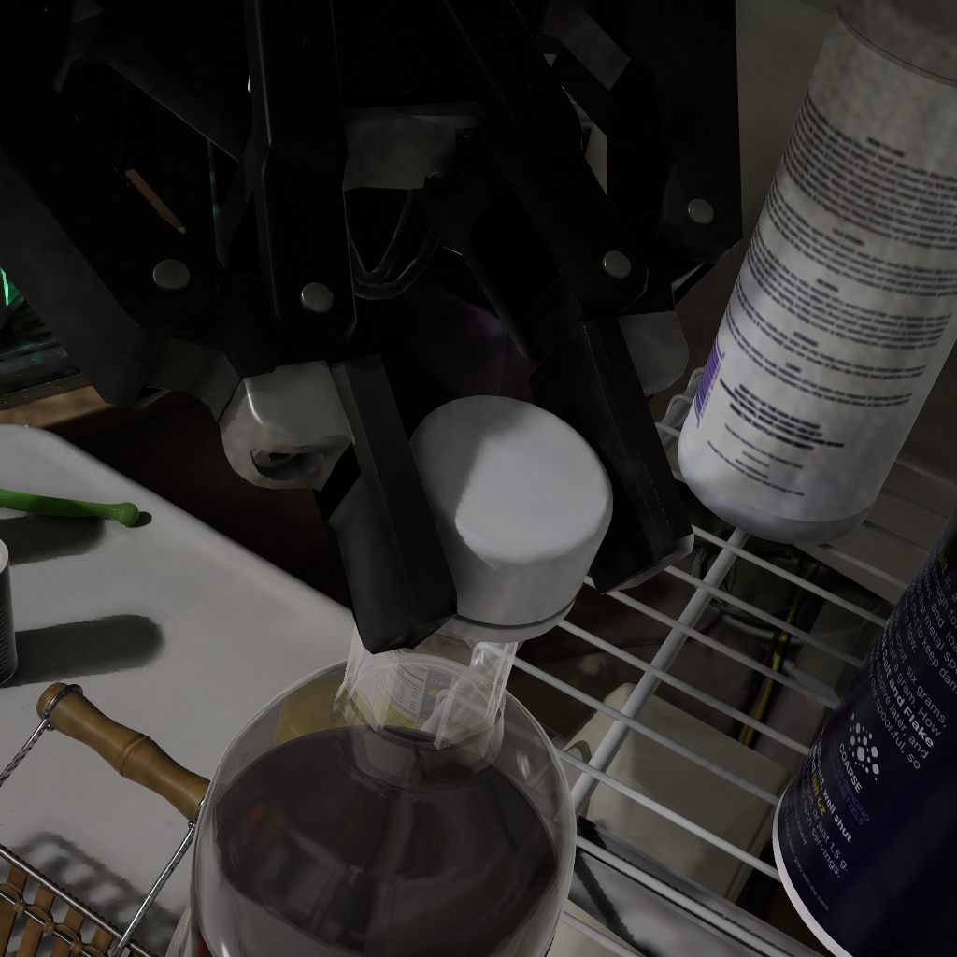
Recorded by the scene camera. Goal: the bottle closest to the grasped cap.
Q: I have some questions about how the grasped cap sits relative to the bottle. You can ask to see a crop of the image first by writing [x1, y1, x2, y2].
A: [310, 380, 670, 740]
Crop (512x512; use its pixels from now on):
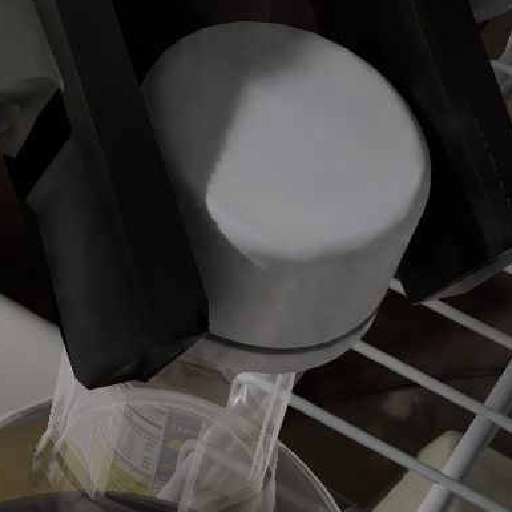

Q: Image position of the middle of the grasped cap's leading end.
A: (240, 249)

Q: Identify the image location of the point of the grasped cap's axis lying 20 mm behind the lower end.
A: (292, 130)

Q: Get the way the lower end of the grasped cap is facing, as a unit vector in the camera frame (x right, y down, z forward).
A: [-0.26, 0.63, 0.73]

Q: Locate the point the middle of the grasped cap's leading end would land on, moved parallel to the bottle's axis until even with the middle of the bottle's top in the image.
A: (224, 311)

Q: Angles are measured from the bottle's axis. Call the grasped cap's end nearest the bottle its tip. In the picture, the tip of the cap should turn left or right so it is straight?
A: right

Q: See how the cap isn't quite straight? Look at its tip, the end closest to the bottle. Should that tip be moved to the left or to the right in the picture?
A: Right

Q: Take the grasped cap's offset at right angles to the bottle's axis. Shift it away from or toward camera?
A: Toward

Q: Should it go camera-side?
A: Yes.

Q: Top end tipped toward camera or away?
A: toward

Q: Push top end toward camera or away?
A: away
